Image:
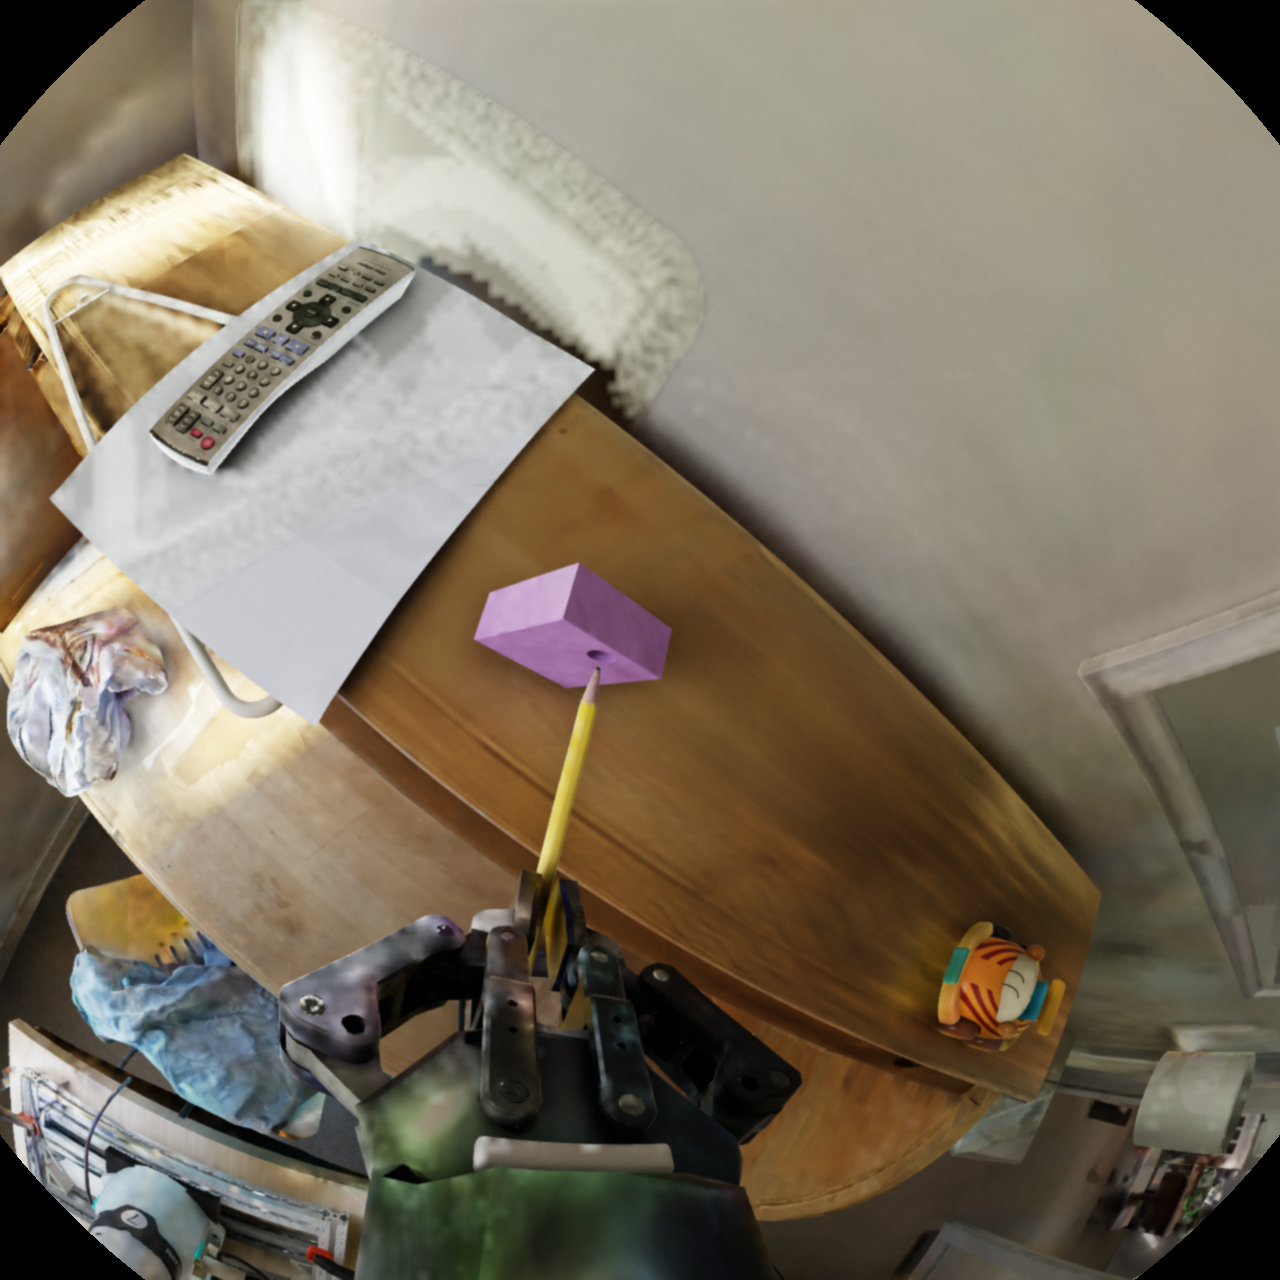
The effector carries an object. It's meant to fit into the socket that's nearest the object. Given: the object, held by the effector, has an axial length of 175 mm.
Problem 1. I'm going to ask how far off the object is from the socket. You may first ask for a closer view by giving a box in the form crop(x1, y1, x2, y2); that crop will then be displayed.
crop(560, 640, 660, 740)
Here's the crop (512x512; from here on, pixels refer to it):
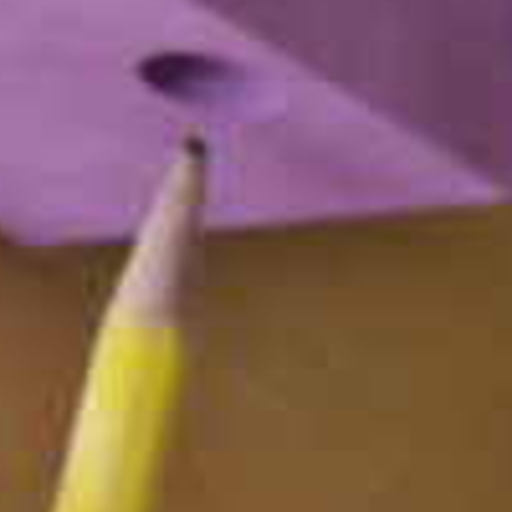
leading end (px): [197, 138]
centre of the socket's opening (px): [213, 85]
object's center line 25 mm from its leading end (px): [115, 440]
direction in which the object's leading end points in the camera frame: [0.22, -0.90, 0.38]
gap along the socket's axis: 4 mm
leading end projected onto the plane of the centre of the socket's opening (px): [207, 94]
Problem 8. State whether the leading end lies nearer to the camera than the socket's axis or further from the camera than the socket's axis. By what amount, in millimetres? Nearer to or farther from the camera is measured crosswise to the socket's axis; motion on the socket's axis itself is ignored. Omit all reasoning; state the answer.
further, 2 mm
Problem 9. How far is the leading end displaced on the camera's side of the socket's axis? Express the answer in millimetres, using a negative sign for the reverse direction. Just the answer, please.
-2
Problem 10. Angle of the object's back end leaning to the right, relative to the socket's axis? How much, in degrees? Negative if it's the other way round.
-1
